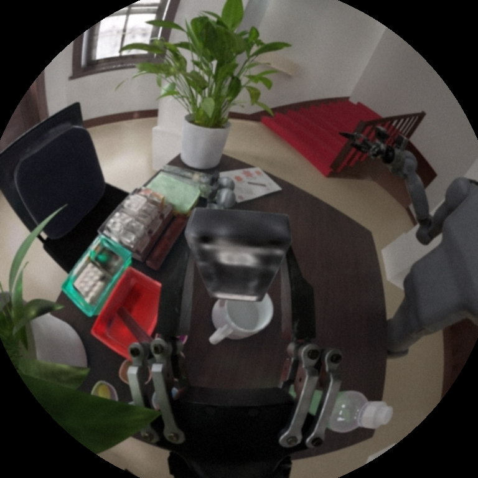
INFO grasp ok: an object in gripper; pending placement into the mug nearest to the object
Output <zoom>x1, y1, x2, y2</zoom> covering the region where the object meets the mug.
<zoom>120, 160, 390, 430</zoom>
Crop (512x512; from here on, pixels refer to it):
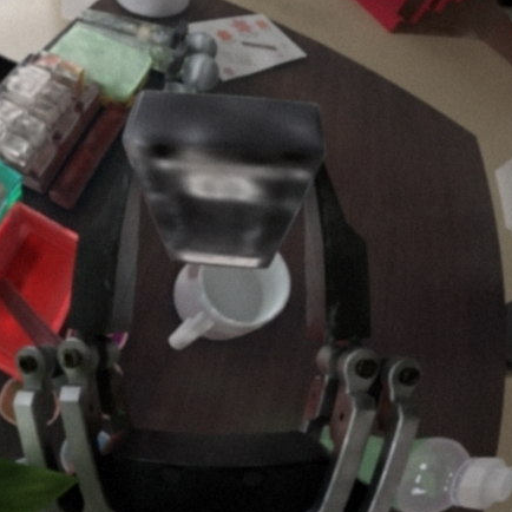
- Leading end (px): [221, 252]
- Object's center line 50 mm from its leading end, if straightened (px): [254, 219]
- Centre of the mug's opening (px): [246, 279]
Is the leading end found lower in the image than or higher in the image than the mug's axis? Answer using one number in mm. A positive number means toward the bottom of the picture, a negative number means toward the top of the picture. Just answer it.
9
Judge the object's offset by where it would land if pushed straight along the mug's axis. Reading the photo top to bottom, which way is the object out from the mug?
Toward the bottom
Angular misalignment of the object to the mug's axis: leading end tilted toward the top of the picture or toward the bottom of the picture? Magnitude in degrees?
Down, 0.5°
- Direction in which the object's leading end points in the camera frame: [-0.02, 0.58, 0.82]
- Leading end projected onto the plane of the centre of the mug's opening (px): [187, 285]
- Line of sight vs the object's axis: 17.7°
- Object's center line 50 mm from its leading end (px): [222, 216]
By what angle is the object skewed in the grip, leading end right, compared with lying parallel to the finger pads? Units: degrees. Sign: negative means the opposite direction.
0.1
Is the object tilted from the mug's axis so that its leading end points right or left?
Right
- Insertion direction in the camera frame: [-0.29, 0.54, 0.79]
